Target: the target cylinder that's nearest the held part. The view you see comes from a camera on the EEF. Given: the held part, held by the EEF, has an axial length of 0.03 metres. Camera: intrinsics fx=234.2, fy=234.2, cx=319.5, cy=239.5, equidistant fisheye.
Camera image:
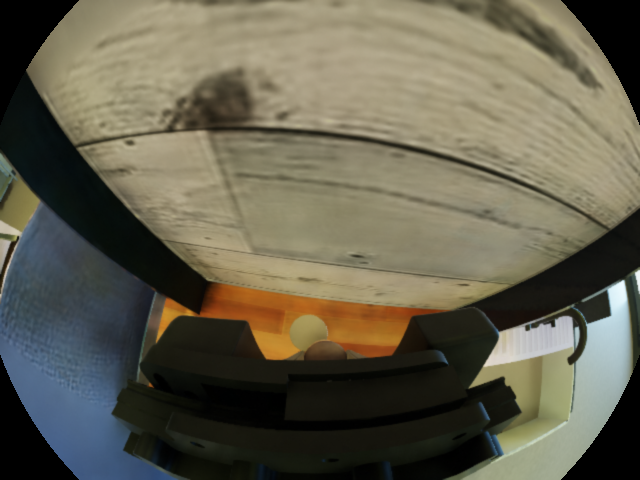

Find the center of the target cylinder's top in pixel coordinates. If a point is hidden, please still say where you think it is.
(308, 333)
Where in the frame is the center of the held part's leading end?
(324, 357)
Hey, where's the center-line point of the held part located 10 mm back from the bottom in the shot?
(324, 359)
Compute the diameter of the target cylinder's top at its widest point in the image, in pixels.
38
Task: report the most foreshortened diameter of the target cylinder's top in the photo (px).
37
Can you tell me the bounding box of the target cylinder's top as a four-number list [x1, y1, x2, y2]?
[289, 314, 327, 351]
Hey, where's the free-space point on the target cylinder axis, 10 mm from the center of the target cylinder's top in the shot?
(308, 332)
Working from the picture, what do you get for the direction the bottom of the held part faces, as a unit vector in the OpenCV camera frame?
[-0.02, 0.39, 0.92]
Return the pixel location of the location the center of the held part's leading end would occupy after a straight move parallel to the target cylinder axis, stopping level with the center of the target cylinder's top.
(323, 357)
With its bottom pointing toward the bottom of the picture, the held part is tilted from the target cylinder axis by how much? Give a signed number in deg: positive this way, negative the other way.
-3
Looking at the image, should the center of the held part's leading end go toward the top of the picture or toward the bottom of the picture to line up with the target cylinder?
Up
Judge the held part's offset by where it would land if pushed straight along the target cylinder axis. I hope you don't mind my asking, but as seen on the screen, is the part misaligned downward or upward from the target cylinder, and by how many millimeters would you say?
Downward, 19 mm
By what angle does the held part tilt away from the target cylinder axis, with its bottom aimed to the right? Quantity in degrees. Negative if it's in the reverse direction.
2
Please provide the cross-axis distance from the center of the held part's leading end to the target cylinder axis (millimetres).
23
